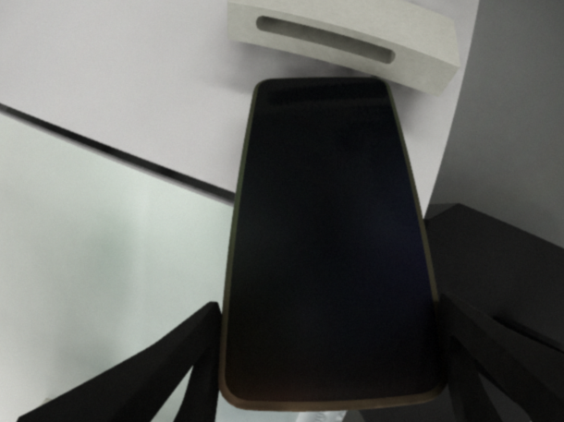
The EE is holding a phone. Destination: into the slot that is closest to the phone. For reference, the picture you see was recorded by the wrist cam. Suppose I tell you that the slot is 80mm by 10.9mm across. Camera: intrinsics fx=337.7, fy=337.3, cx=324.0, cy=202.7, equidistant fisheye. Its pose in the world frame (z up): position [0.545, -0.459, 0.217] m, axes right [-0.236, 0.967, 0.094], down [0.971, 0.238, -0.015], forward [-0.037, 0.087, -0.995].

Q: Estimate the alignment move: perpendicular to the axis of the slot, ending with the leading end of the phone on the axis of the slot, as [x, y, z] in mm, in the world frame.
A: [-8.6, -4.0, 20.3]
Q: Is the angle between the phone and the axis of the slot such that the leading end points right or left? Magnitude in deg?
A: Left, 10 degrees
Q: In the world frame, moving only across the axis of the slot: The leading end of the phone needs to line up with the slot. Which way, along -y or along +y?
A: -y
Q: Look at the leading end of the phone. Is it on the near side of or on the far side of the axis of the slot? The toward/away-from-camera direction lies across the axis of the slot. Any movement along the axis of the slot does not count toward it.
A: Far side
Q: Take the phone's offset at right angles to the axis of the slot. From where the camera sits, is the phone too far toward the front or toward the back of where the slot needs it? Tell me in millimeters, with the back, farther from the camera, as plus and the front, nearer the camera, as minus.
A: +21.9 mm
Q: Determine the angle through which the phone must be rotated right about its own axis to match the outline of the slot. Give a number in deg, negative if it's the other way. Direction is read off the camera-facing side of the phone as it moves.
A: 12
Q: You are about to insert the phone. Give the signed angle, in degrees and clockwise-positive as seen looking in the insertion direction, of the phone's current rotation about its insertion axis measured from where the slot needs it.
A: -12°
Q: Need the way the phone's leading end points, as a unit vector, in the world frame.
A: [-0.82, -0.18, -0.55]
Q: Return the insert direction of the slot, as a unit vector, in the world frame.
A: [-0.92, 0.00, -0.39]
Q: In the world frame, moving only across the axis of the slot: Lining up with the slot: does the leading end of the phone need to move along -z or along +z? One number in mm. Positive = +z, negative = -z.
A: 20.3
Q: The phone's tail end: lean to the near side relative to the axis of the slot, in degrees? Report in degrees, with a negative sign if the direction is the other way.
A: 11
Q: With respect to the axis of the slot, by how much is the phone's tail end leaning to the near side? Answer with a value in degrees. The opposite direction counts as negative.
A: 11
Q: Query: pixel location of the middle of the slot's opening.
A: (325, 38)
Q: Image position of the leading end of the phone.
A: (321, 80)
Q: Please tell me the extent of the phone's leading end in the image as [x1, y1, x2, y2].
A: [263, 76, 380, 86]
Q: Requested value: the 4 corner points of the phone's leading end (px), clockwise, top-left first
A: (263, 77), (380, 76), (379, 85), (264, 86)
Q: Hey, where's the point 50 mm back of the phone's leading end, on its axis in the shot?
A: (324, 140)
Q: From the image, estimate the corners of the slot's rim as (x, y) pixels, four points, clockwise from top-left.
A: (256, 14), (397, 52), (391, 65), (255, 29)
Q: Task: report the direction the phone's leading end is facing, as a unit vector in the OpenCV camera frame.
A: [-0.03, -0.83, 0.56]
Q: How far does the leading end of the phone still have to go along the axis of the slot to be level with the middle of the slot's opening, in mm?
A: 11.5 mm
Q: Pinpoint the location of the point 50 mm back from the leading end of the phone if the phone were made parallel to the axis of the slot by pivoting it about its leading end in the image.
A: (303, 149)
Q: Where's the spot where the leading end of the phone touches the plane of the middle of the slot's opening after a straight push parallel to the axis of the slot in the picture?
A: (325, 67)
